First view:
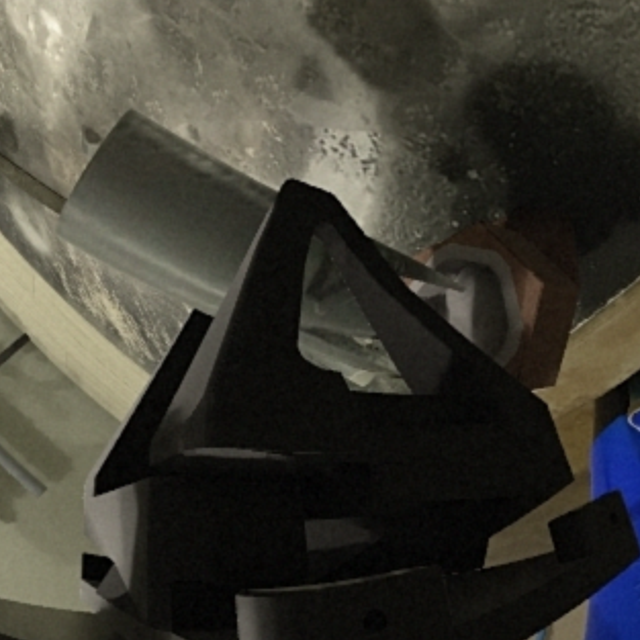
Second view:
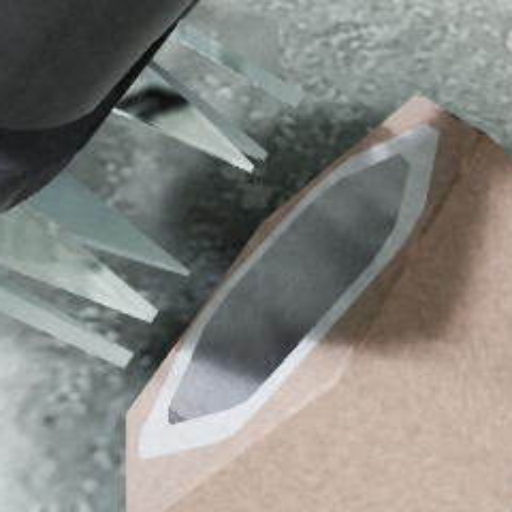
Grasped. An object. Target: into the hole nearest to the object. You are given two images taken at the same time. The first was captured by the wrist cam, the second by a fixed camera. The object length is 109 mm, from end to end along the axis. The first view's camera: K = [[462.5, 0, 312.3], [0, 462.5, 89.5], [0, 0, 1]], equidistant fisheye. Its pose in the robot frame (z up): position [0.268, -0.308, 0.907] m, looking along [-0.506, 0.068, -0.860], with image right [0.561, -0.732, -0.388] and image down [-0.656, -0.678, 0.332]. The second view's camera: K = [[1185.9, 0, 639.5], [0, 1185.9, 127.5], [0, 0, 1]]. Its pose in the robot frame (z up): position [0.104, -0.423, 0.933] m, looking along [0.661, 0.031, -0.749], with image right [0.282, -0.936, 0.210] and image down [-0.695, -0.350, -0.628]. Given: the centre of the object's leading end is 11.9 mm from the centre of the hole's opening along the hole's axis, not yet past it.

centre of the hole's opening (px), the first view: (455, 318)
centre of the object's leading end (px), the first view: (428, 330)
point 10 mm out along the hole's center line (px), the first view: (435, 317)
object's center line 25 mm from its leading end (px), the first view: (365, 307)
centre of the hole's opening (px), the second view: (289, 284)
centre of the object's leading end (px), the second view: (219, 232)
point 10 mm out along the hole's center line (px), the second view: (227, 235)
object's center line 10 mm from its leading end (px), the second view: (142, 190)
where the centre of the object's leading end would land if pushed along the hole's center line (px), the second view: (296, 291)
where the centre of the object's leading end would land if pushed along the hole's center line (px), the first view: (453, 331)

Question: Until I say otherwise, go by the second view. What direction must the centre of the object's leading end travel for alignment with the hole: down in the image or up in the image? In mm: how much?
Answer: 0.2 mm up

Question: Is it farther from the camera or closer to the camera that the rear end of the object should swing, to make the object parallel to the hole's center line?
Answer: closer

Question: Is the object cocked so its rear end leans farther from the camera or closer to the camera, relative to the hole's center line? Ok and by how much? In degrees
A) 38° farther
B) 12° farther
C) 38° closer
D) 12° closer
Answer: B

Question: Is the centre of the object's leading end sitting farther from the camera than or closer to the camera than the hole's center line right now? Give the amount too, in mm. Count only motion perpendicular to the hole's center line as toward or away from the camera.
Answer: 4.4 mm closer

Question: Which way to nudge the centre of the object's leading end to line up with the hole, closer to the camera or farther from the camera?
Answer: farther

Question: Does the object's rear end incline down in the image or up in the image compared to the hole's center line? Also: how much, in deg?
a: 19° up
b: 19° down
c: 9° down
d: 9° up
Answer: c

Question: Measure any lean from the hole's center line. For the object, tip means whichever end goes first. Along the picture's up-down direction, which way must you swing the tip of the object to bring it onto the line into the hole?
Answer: Downward

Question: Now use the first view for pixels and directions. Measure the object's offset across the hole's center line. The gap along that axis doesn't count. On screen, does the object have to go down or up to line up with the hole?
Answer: Up

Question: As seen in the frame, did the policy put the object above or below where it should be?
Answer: Below
